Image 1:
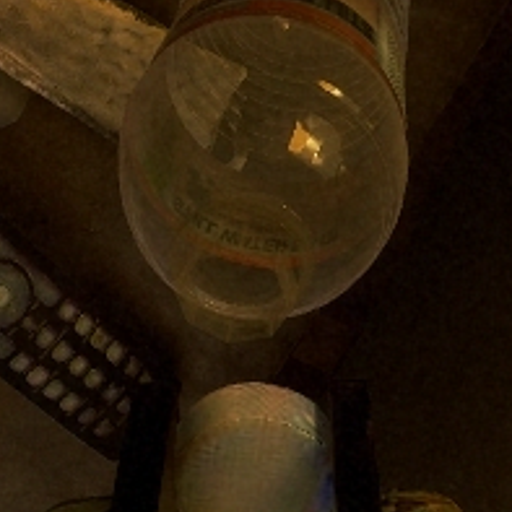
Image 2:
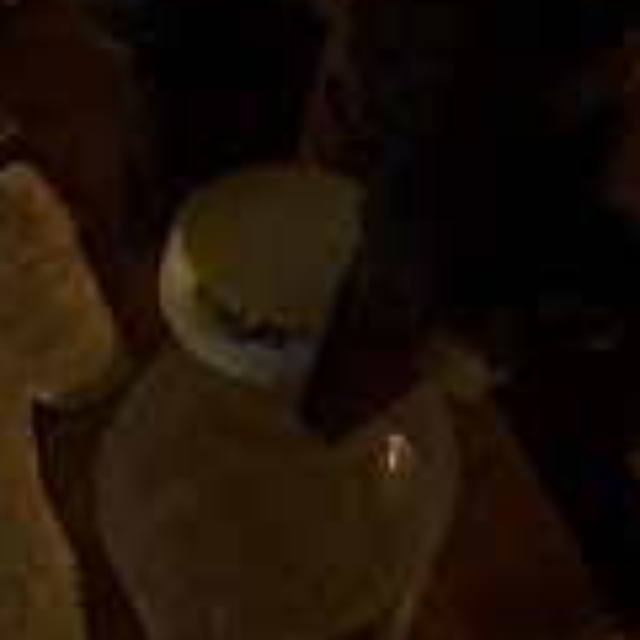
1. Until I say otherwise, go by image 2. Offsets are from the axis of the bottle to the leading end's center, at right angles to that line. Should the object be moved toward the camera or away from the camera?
away from the camera

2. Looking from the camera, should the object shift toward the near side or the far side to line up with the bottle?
Far side

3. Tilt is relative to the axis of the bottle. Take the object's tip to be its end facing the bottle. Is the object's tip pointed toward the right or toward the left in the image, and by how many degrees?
Toward the left, 11°

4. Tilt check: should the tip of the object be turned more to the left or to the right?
right

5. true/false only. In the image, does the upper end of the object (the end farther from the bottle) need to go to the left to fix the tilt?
true
